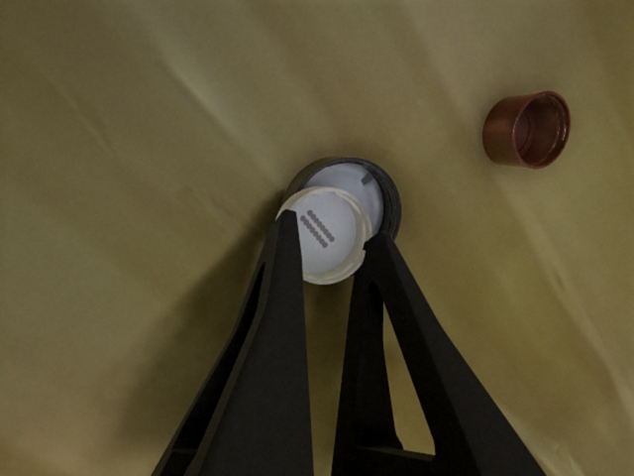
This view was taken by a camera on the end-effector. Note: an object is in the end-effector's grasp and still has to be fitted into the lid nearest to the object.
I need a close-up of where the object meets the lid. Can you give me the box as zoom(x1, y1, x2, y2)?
zoom(150, 0, 480, 330)
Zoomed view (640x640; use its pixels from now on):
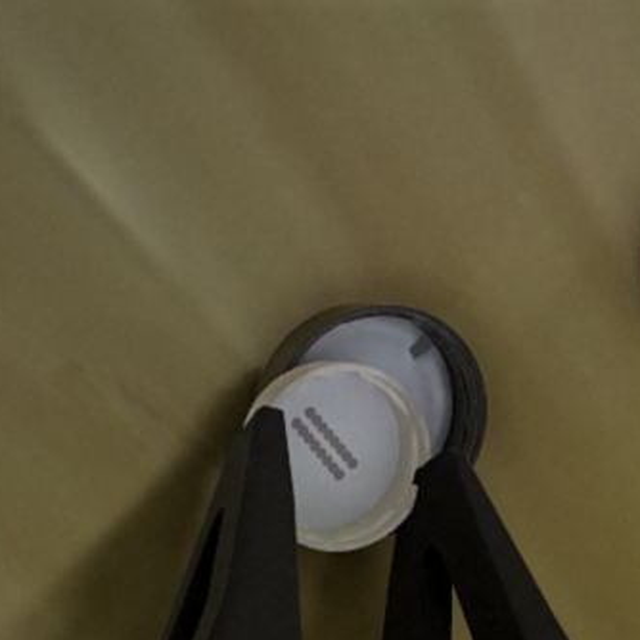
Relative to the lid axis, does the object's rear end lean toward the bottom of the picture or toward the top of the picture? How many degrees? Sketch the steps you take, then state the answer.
Leading end at (323, 448)
10 mm back along its center line: (343, 458)
If it were straight, that would be at (343, 463)
The difference has a component of 5.0 px toward the top of the picture
At about 6.03 px/mm, that's 5.0 / 6.03 = 0.8 mm
Its rear end leans asin(0.8 / 10) = 5° that way, so its leading end points toward the bottom of the picture
Answer: up, 5 degrees
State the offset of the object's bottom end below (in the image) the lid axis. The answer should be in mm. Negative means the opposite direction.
2.3
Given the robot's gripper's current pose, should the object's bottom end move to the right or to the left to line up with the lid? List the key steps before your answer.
Leading end at (323, 448), lid at (384, 426)
Gap along the axis ≈ 3.6 mm
Pushed straight in, it lands at (317, 443)
Its miss has a component of 66.9 px to the left
Scale that way ≈ 5.21 px/mm
Offset = 66.9 / 5.21 = 12.8 mm
Answer: right
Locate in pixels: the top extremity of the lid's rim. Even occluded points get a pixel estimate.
(386, 311)
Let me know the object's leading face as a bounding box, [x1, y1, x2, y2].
[238, 361, 402, 533]
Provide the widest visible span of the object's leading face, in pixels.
174 px
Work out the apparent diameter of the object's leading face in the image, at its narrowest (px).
162 px
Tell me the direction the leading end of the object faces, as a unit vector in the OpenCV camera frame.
[-0.32, -0.18, 0.93]
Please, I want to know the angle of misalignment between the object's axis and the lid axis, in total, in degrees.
5 degrees
